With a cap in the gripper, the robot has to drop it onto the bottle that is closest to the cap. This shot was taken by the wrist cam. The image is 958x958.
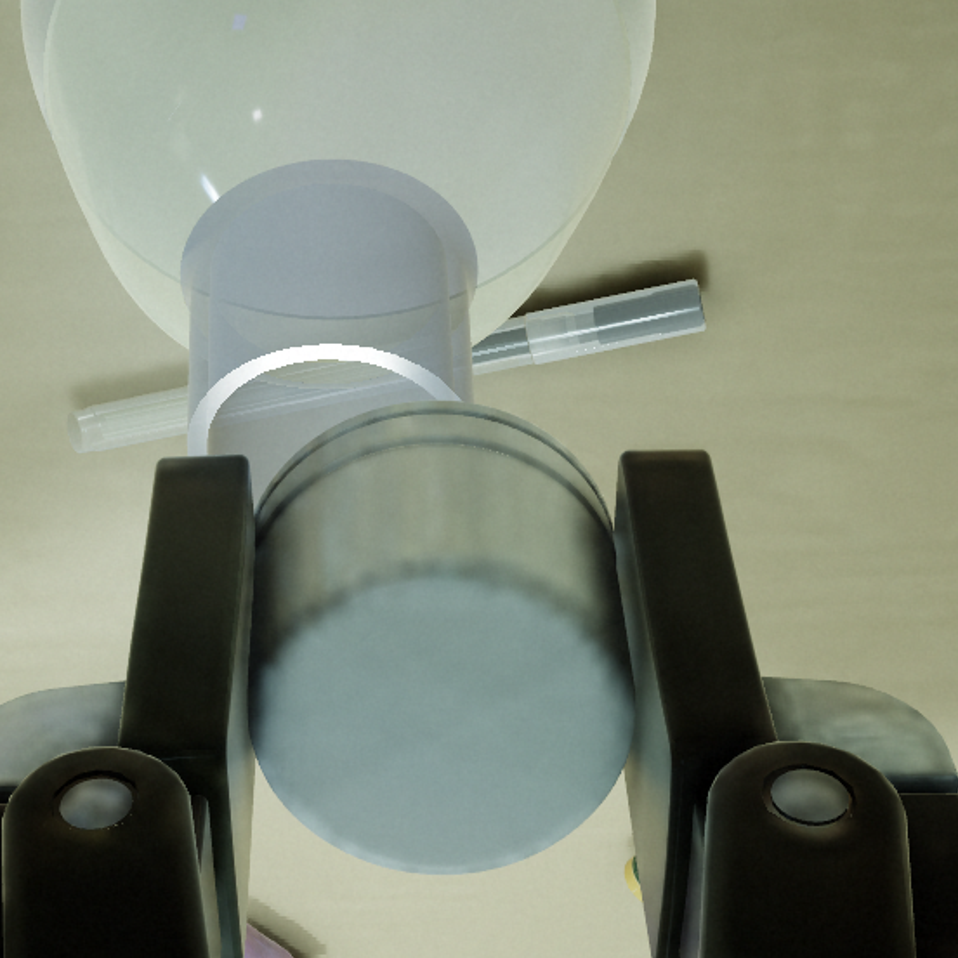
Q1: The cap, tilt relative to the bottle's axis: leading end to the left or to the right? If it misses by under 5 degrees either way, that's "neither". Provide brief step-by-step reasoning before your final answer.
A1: Leading end at (428, 561)
20 mm back along its center line: (433, 695)
If it were straight, that would be at (434, 752)
The difference has a component of 2.1 px to the left
At about 12.96 px/mm, that's 2.1 / 12.96 = 0.2 mm
Its rear end leans asin(0.2 / 20) = 1° that way, so its leading end points to the right
Answer: neither

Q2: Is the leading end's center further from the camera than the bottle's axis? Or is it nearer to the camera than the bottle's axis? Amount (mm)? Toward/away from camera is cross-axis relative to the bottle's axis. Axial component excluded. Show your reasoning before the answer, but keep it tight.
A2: Leading end at (428, 561), bottle at (333, 452)
Gap along the axis ≈ 6.9 mm
Pushed straight on, it lands at (426, 501)
Its miss has a component of 50.6 px further from the camera
Scale that way ≈ 8.03 px/mm
Offset = 50.6 / 8.03 = 6.3 mm
Answer: 6.3 mm further

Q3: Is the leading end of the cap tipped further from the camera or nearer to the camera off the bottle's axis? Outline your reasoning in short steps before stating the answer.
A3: If it were straight, the cap would be seen about 49° from end-on
It's seen about 31° from end-on
Its rear end leans 49 - 31 = 18° nearer to the camera, so its leading end points further from the camera
Answer: further
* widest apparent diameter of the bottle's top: 292 px
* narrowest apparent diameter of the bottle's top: 204 px
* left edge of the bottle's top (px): (186, 454)
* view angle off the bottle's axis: 45 degrees
